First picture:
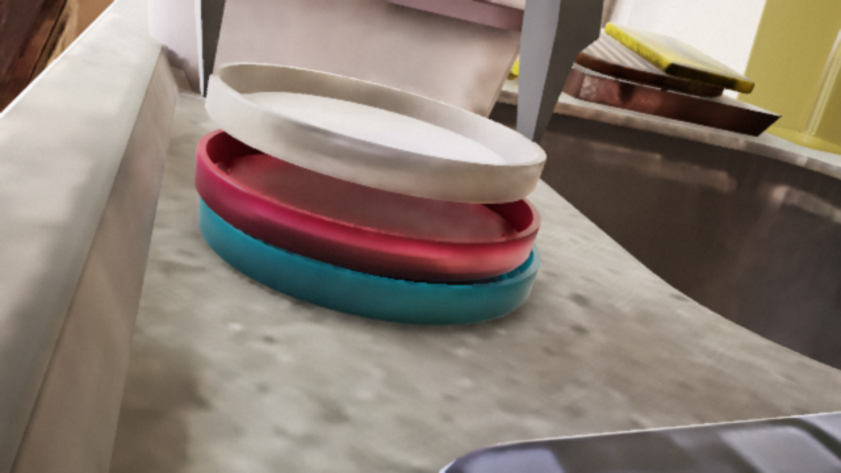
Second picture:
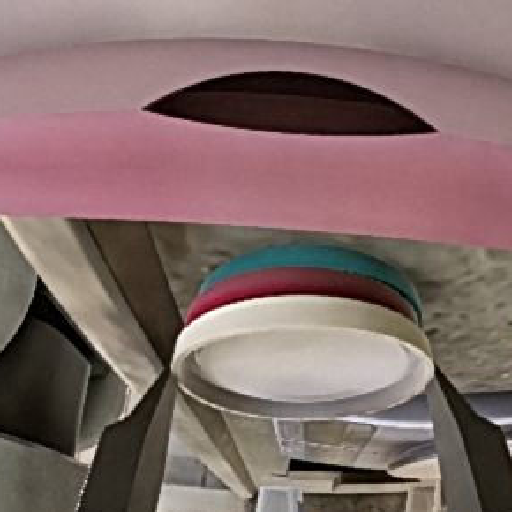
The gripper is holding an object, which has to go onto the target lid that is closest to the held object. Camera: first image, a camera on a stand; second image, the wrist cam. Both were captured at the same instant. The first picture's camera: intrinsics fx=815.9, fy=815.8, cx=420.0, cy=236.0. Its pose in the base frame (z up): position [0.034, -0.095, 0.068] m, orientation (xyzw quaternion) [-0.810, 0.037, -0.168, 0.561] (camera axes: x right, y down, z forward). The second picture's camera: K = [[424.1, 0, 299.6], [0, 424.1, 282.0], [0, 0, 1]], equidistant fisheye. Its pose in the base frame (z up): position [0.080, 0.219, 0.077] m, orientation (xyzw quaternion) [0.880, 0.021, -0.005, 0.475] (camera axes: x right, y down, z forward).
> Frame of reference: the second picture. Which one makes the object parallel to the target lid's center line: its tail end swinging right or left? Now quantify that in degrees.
left, 1°

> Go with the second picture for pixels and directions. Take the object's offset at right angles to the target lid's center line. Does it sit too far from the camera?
No.

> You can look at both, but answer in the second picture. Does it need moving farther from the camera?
Yes.
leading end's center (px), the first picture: (373, 144)
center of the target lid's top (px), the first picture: (374, 175)
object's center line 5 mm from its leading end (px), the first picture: (378, 125)
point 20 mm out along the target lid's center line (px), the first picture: (392, 92)
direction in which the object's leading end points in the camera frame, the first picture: [-0.25, 0.92, 0.30]
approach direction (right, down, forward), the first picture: [-0.23, 0.92, 0.31]
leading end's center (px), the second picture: (303, 360)
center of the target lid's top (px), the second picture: (301, 354)
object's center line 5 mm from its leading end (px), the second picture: (303, 374)
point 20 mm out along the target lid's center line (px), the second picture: (300, 410)
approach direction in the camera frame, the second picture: [0.03, -0.84, 0.55]
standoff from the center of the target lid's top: 5 mm
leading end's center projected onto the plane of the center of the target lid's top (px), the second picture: (303, 345)
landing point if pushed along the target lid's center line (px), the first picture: (369, 165)

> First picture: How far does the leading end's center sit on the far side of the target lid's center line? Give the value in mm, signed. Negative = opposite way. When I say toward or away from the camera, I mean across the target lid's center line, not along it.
7

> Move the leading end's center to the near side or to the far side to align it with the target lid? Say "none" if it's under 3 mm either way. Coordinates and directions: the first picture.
near side
